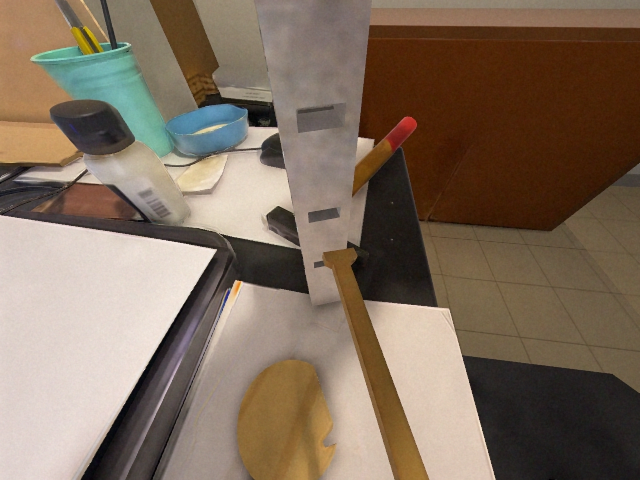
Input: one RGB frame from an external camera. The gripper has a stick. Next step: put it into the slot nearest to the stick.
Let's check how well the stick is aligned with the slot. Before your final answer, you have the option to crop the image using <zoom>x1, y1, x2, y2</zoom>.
<zoom>180, 140, 460, 420</zoom>
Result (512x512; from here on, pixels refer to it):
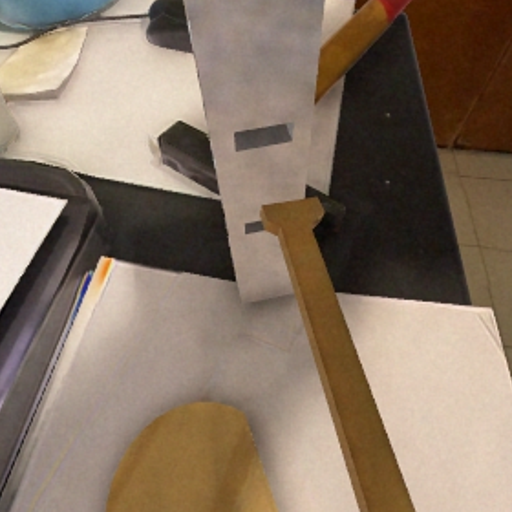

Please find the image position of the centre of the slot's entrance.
(264,137)

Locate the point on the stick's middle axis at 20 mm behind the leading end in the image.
(327,320)

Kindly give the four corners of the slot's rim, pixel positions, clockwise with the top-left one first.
(233,132), (294,121), (293,141), (235,151)

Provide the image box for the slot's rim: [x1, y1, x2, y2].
[233, 121, 294, 151]

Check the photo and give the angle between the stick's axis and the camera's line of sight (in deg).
57

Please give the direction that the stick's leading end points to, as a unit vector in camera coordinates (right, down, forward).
[-0.22, -0.77, 0.60]

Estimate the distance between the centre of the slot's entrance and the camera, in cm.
8.3 cm

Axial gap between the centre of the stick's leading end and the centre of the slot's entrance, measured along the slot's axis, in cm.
2.13 cm

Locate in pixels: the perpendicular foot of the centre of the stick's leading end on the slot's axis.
(290,219)

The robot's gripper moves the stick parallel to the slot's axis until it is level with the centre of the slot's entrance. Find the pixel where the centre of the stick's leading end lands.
(261,122)

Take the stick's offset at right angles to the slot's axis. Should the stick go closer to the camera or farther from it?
Farther

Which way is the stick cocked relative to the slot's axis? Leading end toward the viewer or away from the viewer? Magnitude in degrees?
0°

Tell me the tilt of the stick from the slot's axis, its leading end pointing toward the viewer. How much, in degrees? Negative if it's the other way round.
0

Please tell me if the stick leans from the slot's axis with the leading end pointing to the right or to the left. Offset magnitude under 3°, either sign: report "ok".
ok

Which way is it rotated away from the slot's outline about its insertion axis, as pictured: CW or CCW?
CW

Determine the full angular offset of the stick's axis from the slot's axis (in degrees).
1
